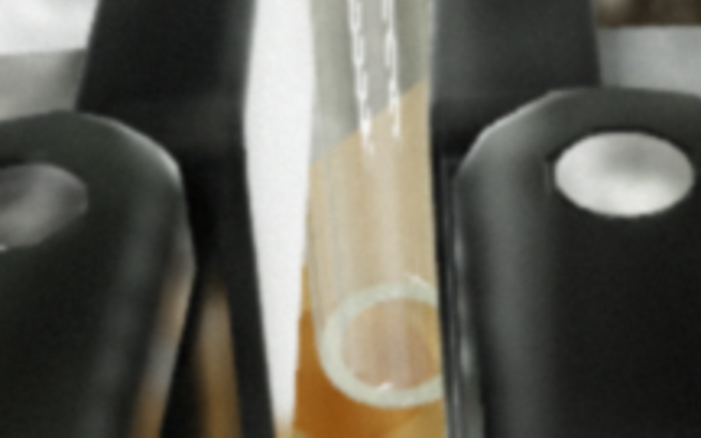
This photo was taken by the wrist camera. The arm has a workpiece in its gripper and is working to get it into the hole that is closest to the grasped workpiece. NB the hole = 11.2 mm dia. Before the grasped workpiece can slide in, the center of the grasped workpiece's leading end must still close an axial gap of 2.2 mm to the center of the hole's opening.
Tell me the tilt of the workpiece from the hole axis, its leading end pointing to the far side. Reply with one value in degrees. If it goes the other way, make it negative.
0
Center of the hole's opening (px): [347, 369]
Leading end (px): [398, 345]
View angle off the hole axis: 40 degrees
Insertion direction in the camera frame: [-0.05, 0.83, 0.56]
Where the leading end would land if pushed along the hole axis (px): [397, 368]
